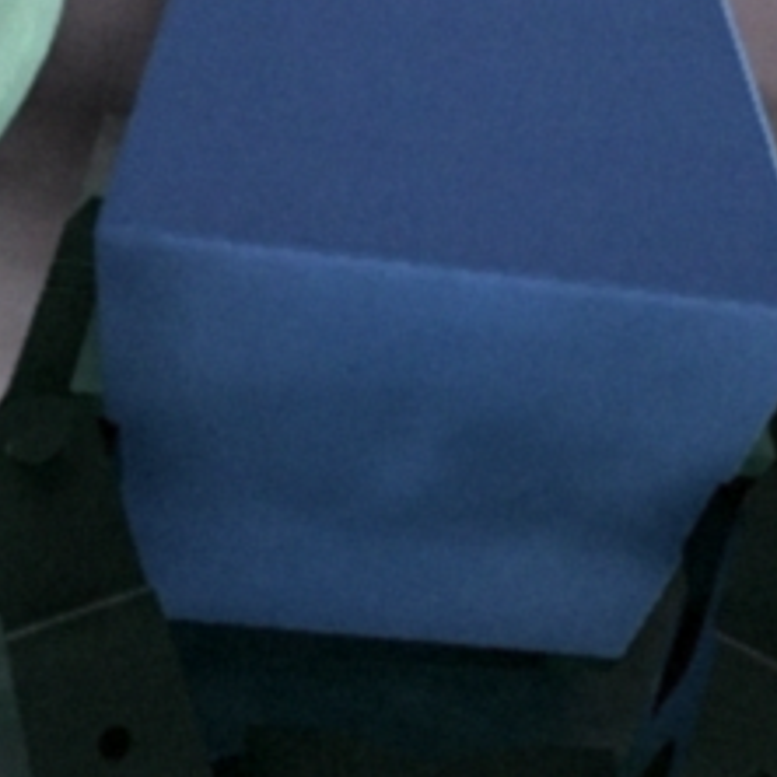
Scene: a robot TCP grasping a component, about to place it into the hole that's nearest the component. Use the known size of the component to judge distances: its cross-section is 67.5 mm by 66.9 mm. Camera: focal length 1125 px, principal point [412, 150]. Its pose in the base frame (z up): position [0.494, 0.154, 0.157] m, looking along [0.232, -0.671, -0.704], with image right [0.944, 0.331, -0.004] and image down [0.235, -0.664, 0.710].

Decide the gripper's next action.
Tilt the component's tail end 3.5 deg to the near side, pivoting on its leading end. Shift the component 0.8 mm left. Then slide it straight in.
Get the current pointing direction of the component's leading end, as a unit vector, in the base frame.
[0.18, -0.98, 0.06]
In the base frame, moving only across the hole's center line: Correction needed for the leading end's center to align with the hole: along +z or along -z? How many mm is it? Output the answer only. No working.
0.5 mm -z
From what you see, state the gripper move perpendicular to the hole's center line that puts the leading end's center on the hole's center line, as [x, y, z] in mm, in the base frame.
[-0.7, -0.1, -0.5]
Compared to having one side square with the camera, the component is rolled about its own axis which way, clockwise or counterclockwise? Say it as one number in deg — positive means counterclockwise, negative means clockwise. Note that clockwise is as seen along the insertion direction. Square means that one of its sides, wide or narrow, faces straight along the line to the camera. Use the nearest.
8.7
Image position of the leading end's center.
[382, 419]
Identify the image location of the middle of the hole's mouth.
[374, 433]
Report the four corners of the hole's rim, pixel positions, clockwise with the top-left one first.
[184, 245], [566, 277], [615, 673], [110, 648]
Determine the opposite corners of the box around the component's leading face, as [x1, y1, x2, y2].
[111, 233, 622, 661]
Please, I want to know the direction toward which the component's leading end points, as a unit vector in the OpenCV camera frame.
[-0.15, 0.74, 0.66]
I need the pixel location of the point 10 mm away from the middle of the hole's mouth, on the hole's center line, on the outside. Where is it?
[381, 399]
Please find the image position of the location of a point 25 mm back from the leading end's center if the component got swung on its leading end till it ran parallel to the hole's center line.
[403, 323]
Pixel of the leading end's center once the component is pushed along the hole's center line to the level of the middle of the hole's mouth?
[378, 437]
